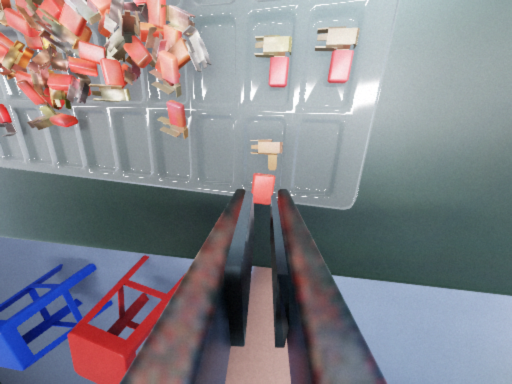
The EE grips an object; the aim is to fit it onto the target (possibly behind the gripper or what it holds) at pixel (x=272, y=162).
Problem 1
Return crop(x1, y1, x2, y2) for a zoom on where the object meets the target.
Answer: crop(230, 140, 330, 240)
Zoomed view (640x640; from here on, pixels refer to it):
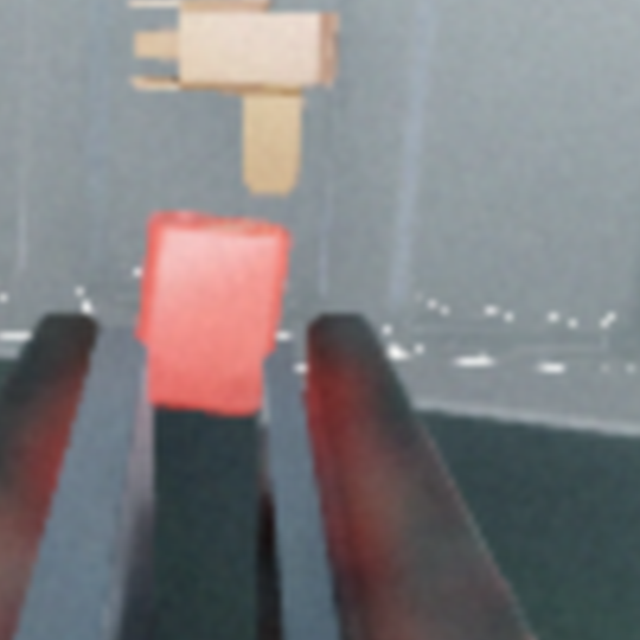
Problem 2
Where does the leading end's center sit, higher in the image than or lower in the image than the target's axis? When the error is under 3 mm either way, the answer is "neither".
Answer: lower
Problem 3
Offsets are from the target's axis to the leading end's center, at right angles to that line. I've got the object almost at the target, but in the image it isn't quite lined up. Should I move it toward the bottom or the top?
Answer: top
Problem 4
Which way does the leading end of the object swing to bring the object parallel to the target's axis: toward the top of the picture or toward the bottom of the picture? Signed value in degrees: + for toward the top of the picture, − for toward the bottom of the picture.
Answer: -2
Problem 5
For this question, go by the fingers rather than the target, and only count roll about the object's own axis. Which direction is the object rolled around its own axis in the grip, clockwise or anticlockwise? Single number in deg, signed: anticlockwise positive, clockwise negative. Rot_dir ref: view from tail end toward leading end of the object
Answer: -7
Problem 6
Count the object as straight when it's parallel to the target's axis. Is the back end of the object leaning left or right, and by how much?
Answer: Right, 10°
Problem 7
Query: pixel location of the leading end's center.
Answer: (209, 302)
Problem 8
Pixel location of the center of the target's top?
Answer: (270, 144)
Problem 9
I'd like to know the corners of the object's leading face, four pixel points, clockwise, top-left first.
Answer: (153, 204), (287, 220), (262, 394), (134, 379)
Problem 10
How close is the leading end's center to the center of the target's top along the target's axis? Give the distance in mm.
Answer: Can't tell exactly from nearly end-on: probably 18 to 29 mm. A look from the side would settle it.
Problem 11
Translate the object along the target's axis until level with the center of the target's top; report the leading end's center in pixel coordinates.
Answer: (268, 217)
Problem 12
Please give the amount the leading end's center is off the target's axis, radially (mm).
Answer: 5.8 mm
